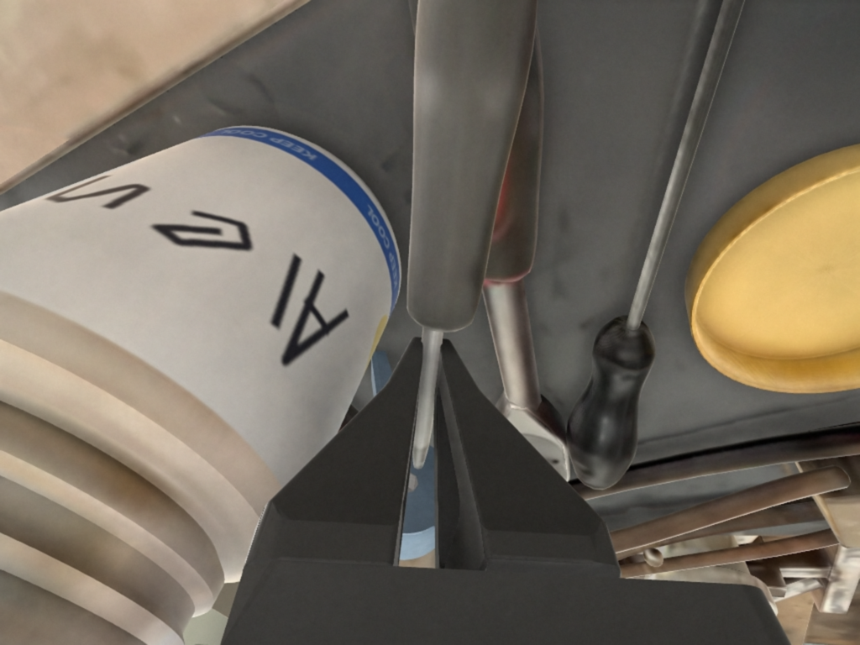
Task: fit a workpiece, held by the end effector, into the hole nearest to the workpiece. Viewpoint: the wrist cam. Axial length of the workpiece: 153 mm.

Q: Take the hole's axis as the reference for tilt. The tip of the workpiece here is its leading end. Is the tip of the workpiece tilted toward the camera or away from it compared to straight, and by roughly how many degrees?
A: Toward the camera, 8°

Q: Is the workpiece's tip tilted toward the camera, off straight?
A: Yes.

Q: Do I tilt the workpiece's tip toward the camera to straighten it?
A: No.

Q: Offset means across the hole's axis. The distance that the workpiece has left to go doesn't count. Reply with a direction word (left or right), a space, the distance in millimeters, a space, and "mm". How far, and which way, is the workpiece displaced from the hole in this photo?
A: right 3.7 mm

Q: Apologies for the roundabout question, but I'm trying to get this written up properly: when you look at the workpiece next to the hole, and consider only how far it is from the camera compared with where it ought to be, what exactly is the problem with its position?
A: It's too far from the camera

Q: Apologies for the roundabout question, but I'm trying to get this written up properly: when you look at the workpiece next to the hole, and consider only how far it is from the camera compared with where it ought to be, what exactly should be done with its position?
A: Move it closer to the camera
